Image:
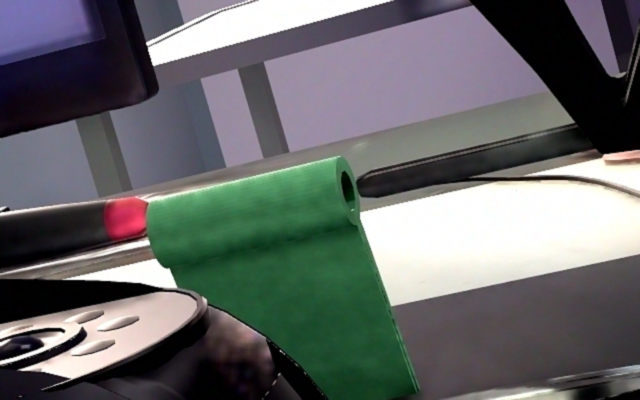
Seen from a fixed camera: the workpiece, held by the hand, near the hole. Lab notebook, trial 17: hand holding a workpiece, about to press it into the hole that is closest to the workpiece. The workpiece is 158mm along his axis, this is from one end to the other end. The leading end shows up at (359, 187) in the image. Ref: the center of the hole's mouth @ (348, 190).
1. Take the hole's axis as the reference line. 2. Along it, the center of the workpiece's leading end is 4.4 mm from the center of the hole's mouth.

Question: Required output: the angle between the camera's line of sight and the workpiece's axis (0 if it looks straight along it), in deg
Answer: 74 degrees
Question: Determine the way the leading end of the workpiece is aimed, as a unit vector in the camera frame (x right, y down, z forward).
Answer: [-0.93, 0.21, 0.29]
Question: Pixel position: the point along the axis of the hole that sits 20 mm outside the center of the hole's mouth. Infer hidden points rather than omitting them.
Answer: (415, 175)
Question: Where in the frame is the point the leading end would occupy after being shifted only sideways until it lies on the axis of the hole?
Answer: (363, 187)
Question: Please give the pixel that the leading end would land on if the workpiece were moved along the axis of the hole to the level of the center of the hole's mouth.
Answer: (344, 190)
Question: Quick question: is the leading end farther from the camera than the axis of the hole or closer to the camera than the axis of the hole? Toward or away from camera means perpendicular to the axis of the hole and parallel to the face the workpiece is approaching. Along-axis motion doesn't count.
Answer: Closer
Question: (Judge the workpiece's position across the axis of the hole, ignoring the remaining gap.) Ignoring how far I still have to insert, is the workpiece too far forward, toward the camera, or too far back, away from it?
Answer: It's too far forward.
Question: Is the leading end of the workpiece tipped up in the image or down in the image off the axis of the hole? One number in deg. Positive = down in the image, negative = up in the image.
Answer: 0
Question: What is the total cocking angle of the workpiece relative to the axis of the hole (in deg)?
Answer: 0 degrees
